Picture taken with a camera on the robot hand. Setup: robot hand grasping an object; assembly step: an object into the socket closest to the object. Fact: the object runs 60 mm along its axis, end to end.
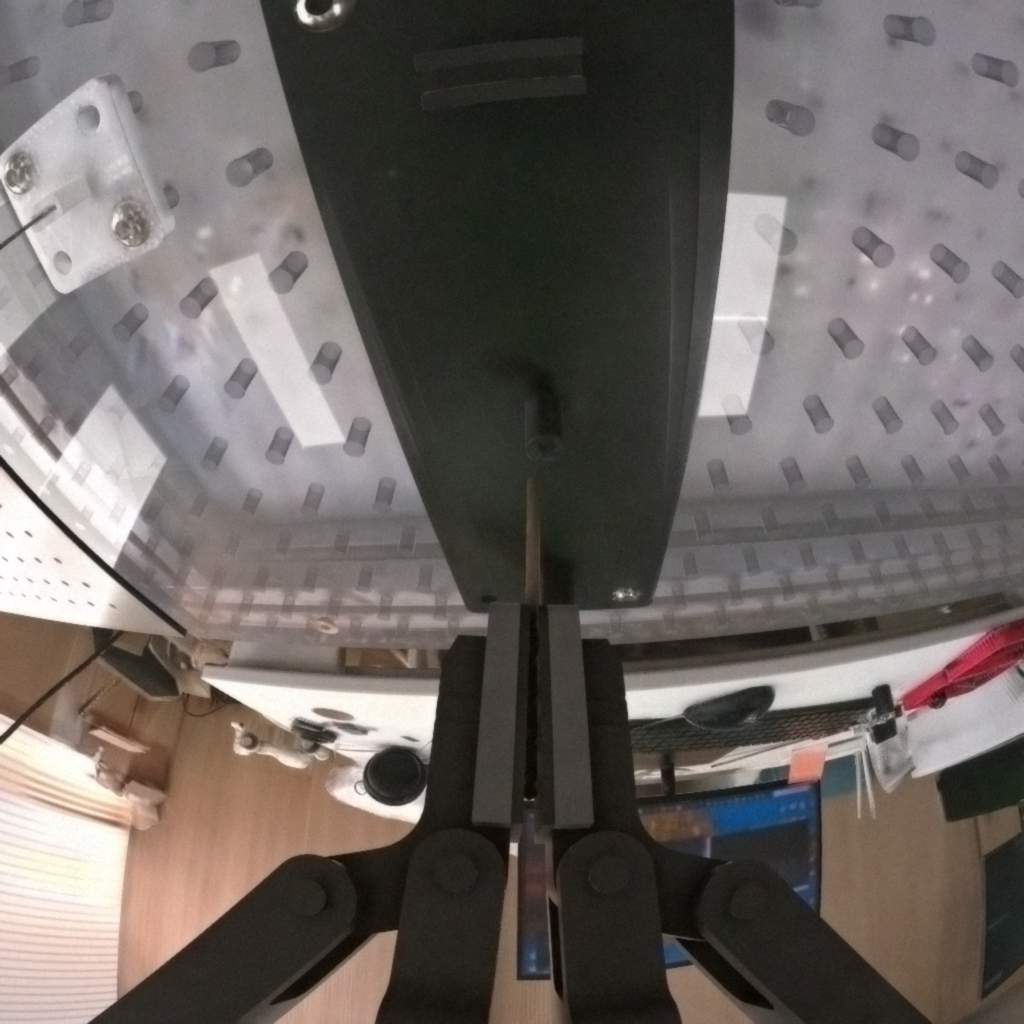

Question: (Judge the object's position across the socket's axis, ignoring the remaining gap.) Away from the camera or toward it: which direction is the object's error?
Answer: Away from the camera.
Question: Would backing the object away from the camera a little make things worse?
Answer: Yes
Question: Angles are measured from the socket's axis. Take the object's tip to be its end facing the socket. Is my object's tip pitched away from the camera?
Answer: No.
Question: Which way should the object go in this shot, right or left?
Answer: It should go right.
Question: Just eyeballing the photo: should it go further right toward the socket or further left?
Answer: It should go further right.
